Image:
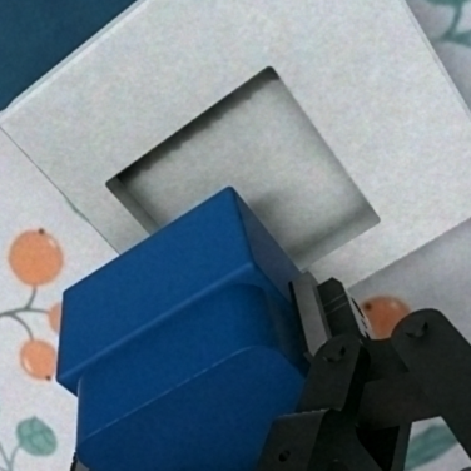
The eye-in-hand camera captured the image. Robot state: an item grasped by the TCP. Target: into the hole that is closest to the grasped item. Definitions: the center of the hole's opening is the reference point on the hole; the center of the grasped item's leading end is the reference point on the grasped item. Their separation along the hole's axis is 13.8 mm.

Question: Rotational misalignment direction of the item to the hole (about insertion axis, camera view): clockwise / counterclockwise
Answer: clockwise
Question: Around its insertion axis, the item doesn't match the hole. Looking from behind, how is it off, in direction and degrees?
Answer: Clockwise by 3°
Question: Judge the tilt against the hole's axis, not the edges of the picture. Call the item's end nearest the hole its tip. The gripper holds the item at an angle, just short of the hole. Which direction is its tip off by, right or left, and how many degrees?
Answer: Left, 8 degrees
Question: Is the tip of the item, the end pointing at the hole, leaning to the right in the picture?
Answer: No
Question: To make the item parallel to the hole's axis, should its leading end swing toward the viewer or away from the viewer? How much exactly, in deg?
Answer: away, 7°
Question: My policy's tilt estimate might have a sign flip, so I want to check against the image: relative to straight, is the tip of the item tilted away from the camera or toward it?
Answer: The tip is tilted toward the camera.
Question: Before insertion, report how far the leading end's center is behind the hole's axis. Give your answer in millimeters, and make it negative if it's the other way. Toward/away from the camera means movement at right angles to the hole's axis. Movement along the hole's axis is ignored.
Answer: 28
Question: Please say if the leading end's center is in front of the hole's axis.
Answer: no
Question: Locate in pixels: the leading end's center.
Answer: (201, 299)
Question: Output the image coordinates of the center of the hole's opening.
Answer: (244, 202)
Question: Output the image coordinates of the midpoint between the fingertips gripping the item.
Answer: (216, 360)
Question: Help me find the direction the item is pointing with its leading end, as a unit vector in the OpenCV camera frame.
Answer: [-0.13, -0.57, 0.81]
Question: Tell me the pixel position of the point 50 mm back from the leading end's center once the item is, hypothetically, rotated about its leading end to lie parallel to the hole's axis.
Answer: (196, 410)
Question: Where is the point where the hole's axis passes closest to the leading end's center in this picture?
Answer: (245, 223)
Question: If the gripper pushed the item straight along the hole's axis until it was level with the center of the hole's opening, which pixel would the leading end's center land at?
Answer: (202, 276)
